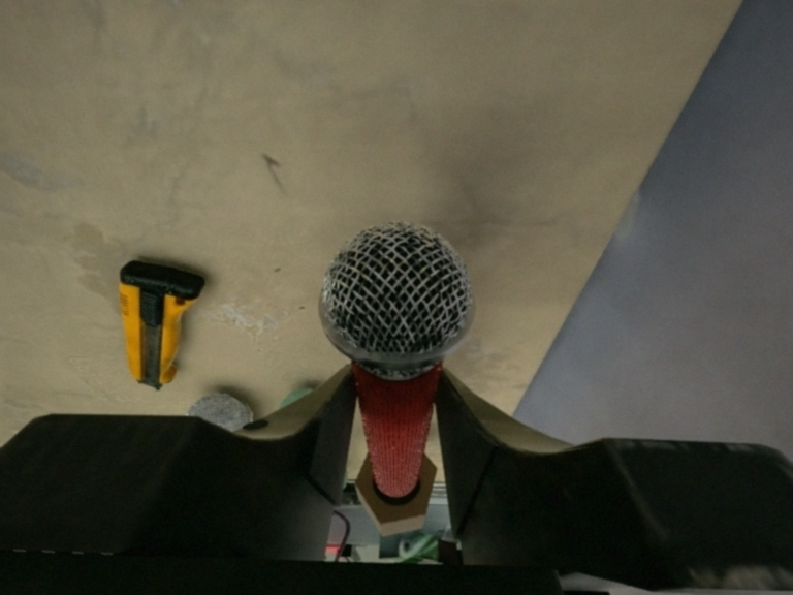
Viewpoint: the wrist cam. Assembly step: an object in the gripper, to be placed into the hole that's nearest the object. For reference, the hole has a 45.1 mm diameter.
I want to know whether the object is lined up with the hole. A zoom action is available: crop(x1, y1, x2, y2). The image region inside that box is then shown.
crop(270, 360, 460, 550)
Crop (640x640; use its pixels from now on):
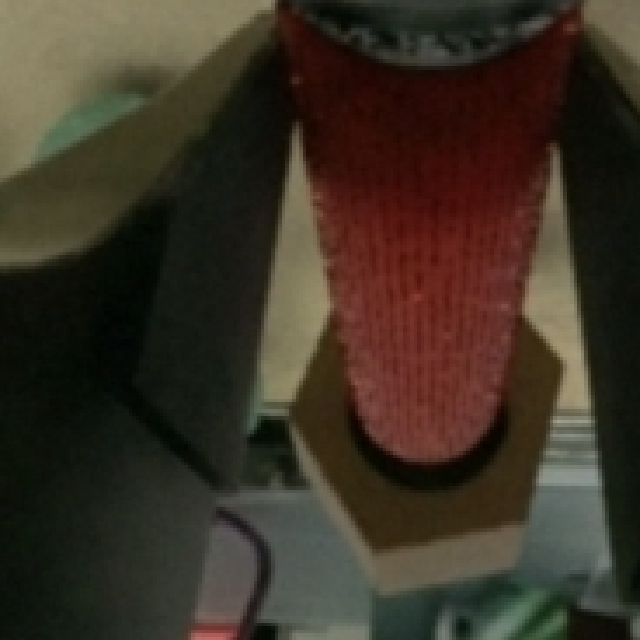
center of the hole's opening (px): (428, 389)
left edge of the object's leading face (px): (350, 373)
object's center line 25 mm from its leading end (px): (427, 341)
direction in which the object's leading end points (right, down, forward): [0.00, 0.70, 0.71]

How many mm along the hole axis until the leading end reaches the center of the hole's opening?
Hard to tell from this far: probably 1 to 33 mm. A closer look would settle it.
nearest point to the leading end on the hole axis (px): (428, 359)
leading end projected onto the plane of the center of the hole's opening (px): (427, 402)
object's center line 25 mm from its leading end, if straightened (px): (426, 336)

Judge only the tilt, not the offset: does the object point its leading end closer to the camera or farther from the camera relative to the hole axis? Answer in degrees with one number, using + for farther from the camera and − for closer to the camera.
+3

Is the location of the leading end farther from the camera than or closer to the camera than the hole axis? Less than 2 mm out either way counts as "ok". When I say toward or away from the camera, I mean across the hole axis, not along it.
closer
